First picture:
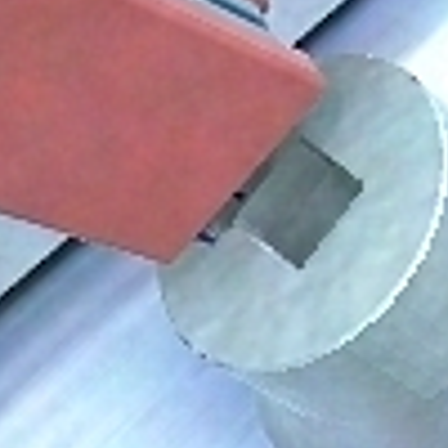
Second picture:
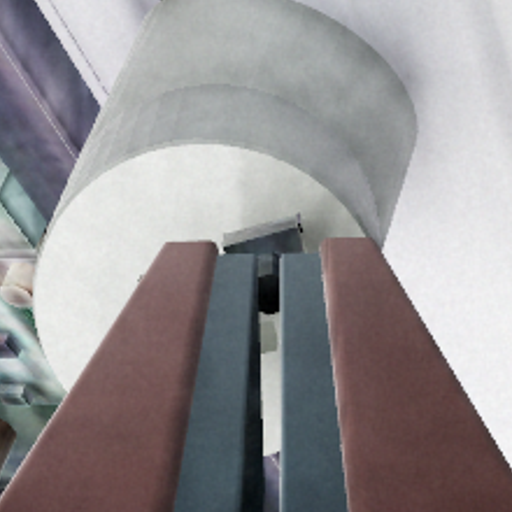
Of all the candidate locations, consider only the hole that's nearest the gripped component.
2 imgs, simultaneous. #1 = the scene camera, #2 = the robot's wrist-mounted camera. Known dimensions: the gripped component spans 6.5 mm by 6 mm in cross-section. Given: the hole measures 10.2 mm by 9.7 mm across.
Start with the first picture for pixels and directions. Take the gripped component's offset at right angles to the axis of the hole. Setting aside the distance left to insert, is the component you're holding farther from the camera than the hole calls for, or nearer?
Farther
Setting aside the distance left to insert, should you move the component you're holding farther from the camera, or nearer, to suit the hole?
Nearer
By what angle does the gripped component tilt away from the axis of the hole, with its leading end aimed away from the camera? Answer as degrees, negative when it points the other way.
-3
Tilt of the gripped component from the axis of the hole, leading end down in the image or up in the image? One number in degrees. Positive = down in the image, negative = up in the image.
-6
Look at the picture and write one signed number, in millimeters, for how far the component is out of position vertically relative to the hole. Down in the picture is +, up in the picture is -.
+4.4 mm
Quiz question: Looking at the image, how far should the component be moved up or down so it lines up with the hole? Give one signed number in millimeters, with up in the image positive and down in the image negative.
+4.4 mm
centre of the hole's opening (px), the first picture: (298, 203)
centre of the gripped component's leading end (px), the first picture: (210, 204)
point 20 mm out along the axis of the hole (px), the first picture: (168, 110)
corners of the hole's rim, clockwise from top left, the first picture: (300, 134), (365, 184), (295, 275), (231, 220)
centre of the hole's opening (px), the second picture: (209, 313)
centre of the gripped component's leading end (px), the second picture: (270, 253)
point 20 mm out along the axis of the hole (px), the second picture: (192, 430)
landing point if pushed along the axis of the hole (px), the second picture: (270, 244)
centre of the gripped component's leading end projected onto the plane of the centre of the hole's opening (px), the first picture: (222, 212)
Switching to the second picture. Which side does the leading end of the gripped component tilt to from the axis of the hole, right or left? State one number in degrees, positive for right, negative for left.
0
